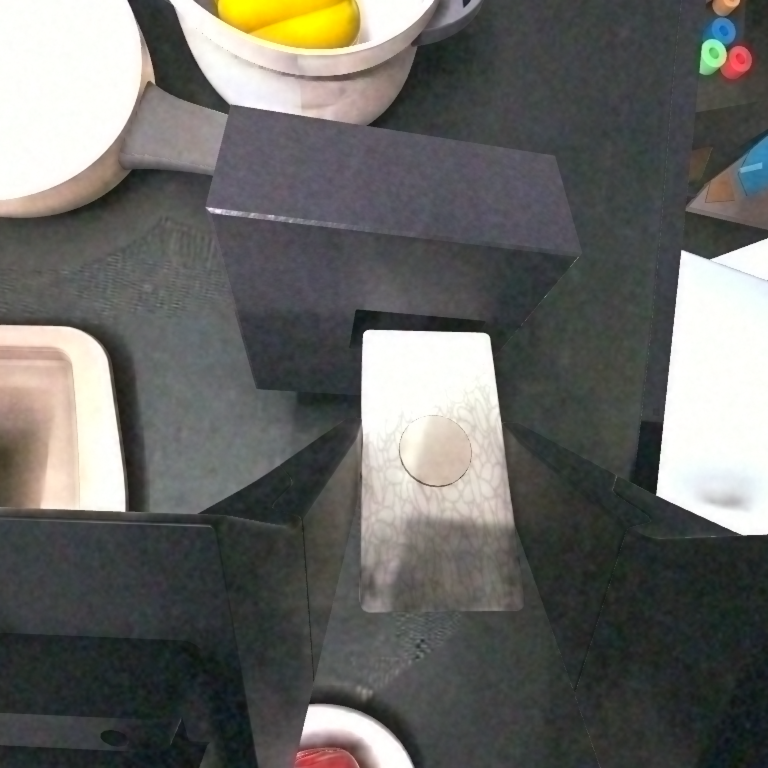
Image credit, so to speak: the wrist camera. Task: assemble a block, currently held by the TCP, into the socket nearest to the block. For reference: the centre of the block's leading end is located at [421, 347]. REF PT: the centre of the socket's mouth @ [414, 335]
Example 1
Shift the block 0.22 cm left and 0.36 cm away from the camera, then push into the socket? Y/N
No. That move goes the wrong way. Turn the block 5° clockwise, as seen from its tail end. Move the block 0.22 cm left and 0.36 cm toward the camera. Then guide it straight in.
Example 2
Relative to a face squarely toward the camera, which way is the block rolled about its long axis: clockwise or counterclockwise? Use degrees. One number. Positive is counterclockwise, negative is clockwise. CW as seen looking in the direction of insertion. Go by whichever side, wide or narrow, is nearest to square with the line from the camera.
-10
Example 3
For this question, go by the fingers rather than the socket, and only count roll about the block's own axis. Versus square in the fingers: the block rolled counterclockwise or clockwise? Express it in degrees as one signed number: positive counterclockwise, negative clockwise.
-4
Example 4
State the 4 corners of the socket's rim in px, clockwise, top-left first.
[355, 309], [486, 320], [461, 357], [349, 348]
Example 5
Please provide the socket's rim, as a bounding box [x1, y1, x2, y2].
[349, 309, 486, 357]
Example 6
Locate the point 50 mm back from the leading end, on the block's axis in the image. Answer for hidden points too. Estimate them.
[430, 517]
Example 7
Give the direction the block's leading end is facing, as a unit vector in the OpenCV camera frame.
[-0.01, -0.91, 0.42]
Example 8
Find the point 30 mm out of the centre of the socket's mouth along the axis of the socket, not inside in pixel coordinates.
[418, 429]
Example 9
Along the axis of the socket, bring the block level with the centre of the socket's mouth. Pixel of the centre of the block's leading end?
[421, 341]
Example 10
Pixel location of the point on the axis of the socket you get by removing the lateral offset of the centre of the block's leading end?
[414, 342]
